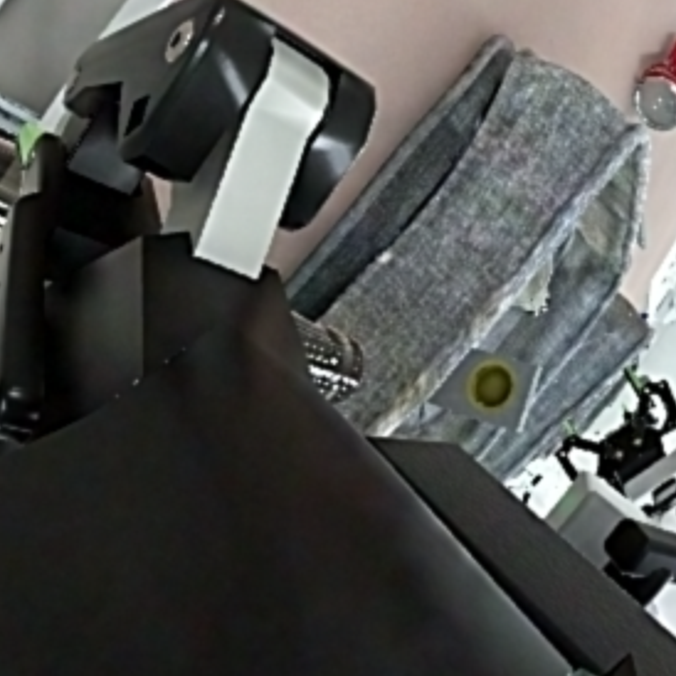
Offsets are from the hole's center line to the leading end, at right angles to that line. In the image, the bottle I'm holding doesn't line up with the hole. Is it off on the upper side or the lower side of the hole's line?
lower
